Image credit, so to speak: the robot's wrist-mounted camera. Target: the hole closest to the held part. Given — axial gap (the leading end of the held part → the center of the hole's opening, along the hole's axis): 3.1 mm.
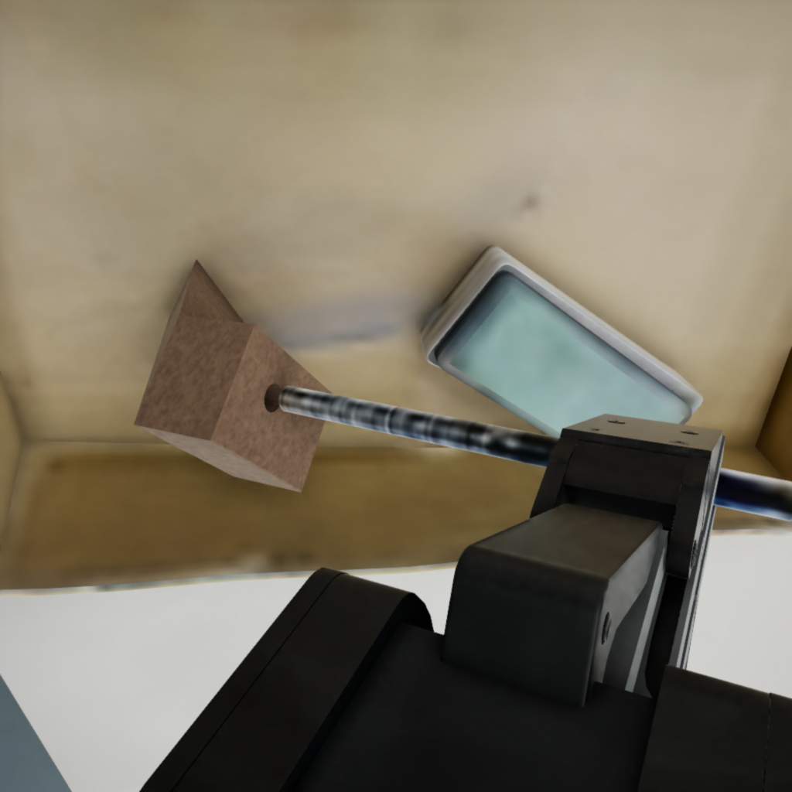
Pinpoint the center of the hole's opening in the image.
[273, 397]

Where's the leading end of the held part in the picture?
[284, 398]

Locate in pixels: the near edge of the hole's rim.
[264, 396]

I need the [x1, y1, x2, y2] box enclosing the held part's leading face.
[276, 385, 293, 410]

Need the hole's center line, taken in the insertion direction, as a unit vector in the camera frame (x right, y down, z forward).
[-0.89, -0.14, 0.43]

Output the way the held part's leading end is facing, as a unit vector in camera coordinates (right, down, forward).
[-0.86, -0.16, 0.49]

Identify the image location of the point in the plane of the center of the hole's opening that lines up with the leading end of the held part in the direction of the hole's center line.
[276, 396]

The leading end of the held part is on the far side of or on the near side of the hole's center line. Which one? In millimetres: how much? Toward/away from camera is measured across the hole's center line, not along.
1.5 mm to the far side

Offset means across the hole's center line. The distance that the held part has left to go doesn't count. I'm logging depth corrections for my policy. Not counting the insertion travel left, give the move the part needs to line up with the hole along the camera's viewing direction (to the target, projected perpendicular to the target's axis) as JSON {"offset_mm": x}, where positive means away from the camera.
{"offset_mm": -1.5}

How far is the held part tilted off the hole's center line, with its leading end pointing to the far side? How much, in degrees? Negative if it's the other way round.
+3.9

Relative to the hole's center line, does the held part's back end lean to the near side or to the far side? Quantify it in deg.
3.9° to the near side

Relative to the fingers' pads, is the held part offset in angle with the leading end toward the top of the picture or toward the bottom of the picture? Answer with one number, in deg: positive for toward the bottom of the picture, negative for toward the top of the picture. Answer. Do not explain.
+0.1

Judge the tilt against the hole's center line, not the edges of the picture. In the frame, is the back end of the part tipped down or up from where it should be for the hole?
down
